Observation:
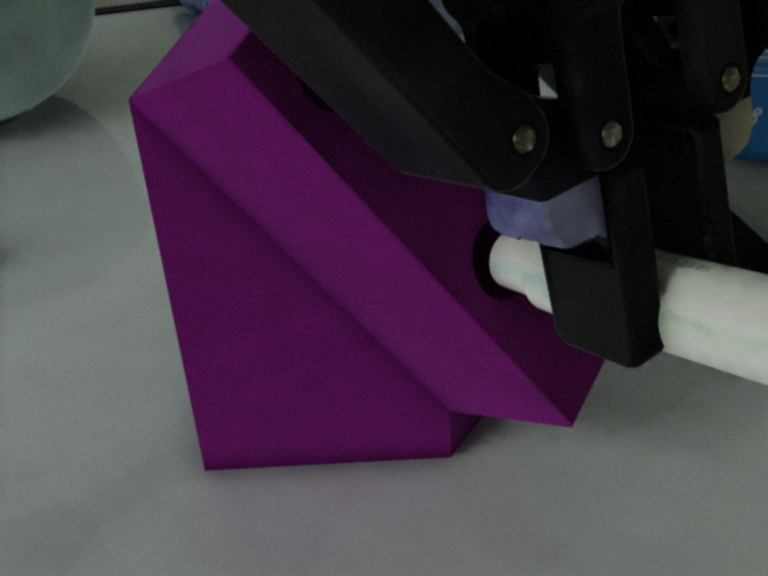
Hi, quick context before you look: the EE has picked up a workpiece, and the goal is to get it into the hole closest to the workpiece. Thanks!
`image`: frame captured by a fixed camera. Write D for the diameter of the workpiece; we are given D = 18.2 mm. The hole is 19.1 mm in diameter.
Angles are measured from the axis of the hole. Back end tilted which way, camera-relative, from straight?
Toward the camera.
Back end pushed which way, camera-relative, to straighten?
Away from the camera.
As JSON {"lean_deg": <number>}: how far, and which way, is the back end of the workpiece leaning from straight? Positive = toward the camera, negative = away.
{"lean_deg": 4}
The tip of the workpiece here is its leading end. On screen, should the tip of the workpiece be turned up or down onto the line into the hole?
down
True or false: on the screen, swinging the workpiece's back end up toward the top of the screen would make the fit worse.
False
